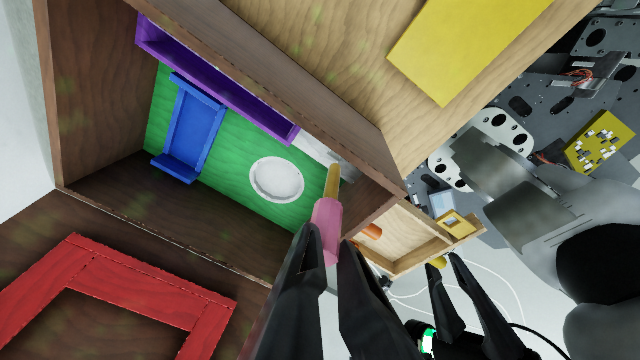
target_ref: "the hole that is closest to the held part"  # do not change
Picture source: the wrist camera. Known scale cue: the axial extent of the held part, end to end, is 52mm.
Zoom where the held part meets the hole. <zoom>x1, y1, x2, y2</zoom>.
<zoom>290, 130, 390, 230</zoom>
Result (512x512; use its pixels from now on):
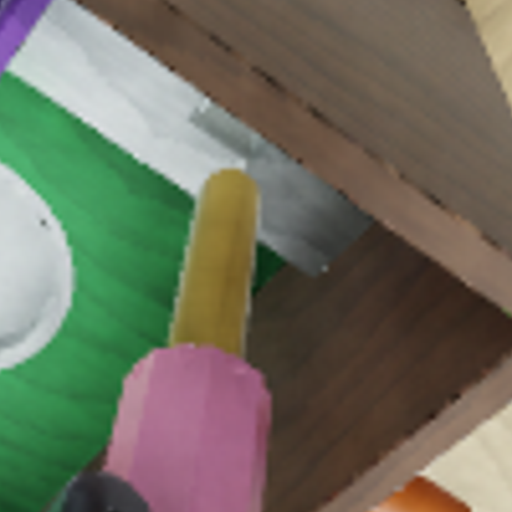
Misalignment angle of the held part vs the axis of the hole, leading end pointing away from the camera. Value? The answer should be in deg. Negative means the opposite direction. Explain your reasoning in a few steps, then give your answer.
If it were straight, the held part would be seen about 28° from end-on
It's seen about 36° from end-on
Its back end leans 36 - 28 = 8° farther from the camera, so its leading end points closer to the camera
Answer: -8
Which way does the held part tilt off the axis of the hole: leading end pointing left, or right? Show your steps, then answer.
Leading end at (232, 178)
30 mm back along its center line: (197, 399)
If it were straight, that would be at (215, 363)
The difference has a component of 15.6 px left
At about 12.75 px/mm, that's 15.6 / 12.75 = 1.2 mm
Its back end leans asin(1.2 / 30) = 2° that way, so its leading end points right
Answer: Right
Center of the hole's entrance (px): (245, 113)
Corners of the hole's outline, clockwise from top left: (239, 63), (299, 107), (251, 160), (193, 119)
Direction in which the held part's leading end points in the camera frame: [0.15, -0.64, 0.75]
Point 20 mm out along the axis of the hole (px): (238, 204)
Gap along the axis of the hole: 10.8 mm
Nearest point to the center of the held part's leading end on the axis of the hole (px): (242, 159)
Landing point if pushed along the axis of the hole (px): (236, 132)
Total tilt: 8°
